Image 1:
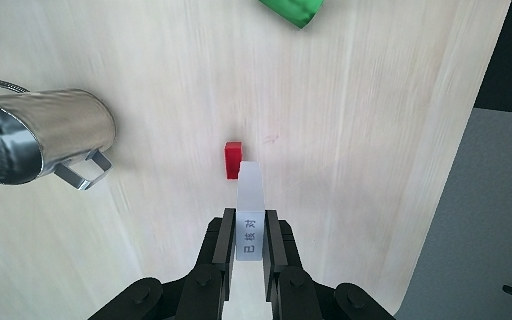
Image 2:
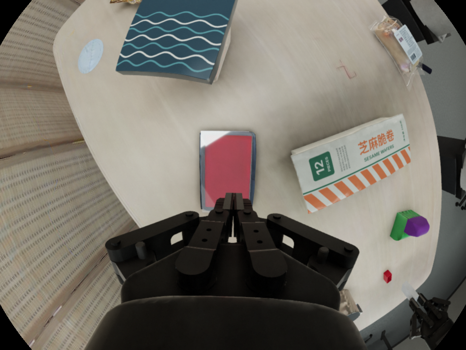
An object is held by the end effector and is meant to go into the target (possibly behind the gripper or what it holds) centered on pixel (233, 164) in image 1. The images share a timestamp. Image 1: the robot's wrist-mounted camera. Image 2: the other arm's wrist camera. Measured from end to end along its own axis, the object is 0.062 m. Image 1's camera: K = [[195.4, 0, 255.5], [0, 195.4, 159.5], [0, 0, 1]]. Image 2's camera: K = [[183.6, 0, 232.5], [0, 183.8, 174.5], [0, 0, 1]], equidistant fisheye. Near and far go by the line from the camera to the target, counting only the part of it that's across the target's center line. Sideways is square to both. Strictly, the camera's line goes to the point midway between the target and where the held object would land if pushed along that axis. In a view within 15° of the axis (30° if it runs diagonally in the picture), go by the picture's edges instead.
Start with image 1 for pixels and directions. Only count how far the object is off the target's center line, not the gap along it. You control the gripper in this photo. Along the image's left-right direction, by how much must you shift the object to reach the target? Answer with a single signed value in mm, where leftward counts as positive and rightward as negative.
+16 mm

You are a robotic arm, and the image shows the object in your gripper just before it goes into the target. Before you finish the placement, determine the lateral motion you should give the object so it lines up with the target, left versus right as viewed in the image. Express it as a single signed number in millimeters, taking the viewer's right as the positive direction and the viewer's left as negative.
-16 mm

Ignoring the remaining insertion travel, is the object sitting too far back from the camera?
No.

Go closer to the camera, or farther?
Farther.

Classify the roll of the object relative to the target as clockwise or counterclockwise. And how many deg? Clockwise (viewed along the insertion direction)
Clockwise, 3.3°

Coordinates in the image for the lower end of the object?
[249, 180]

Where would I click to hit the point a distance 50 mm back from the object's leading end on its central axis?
[249, 222]

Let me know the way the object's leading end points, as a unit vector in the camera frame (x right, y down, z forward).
[-0.03, -0.39, 0.92]

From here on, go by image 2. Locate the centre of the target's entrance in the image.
[389, 278]

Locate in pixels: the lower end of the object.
[403, 285]

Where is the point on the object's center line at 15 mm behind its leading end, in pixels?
[406, 288]

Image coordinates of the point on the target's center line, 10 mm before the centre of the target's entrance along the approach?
[391, 281]

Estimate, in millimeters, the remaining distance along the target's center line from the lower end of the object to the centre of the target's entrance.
Can't tell exactly at this size: roughly 46 to 68 mm. A closer look would settle it.

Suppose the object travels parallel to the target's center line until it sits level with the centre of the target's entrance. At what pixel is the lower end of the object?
[393, 274]

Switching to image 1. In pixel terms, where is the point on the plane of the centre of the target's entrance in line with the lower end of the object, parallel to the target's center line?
[248, 157]
